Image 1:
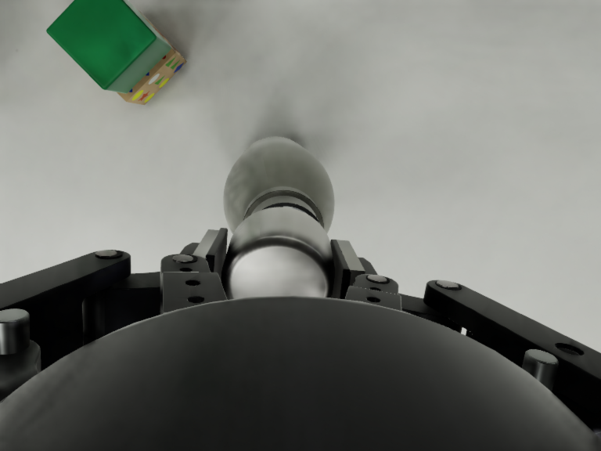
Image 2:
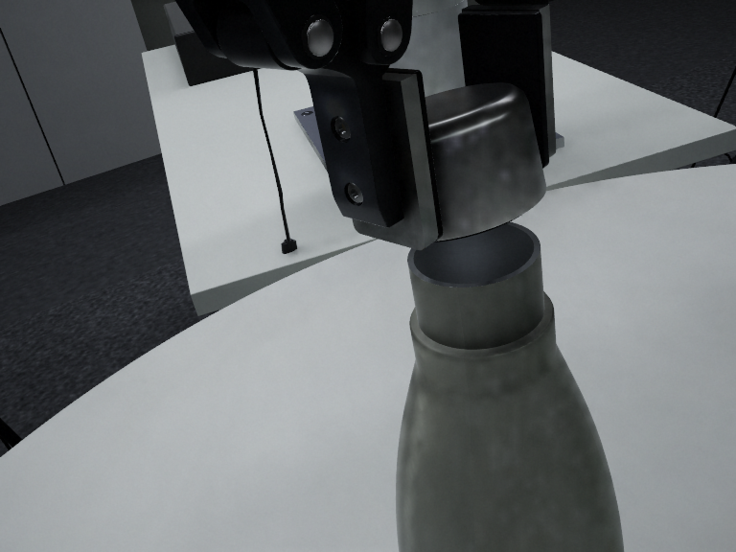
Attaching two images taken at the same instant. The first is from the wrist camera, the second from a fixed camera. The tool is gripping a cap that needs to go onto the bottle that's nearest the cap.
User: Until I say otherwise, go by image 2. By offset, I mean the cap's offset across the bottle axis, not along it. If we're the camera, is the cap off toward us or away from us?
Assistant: away from us
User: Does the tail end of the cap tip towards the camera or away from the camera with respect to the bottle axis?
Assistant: away
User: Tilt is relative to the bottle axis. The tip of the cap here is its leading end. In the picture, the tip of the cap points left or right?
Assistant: right
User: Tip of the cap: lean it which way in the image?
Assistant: Left
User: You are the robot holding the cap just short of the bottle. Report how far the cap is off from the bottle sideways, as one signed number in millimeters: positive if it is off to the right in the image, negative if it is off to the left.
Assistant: -0.7 mm
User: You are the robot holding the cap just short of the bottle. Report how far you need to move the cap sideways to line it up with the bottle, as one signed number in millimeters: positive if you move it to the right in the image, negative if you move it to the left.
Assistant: +0.7 mm
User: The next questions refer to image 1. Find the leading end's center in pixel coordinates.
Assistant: x=280, y=253
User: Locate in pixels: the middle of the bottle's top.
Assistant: x=284, y=241
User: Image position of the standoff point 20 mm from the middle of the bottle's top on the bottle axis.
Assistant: x=286, y=255
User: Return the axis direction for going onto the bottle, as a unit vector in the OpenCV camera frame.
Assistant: [-0.06, -0.22, 0.97]
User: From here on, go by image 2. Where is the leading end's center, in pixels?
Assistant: x=465, y=212
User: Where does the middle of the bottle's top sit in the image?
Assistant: x=472, y=250
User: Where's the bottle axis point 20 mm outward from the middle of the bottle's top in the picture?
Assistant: x=463, y=175
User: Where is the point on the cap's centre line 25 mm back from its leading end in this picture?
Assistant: x=438, y=111
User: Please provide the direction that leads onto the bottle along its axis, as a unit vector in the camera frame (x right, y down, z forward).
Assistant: [0.17, 0.85, 0.50]
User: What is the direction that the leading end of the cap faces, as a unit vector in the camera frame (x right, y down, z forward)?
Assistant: [0.29, 0.89, 0.36]
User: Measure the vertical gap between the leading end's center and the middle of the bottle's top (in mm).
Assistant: 9.2 mm
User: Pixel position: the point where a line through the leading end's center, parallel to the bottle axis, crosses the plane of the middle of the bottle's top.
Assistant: x=469, y=245
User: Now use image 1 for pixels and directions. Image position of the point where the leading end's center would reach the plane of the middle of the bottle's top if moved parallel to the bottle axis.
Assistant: x=279, y=246
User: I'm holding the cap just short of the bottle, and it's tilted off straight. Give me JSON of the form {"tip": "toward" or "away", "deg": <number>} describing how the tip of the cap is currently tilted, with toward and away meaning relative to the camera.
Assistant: {"tip": "toward", "deg": 10}
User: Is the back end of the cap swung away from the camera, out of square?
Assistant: Yes
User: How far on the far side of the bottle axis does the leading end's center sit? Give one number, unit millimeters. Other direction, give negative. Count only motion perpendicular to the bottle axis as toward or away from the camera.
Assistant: +1.9
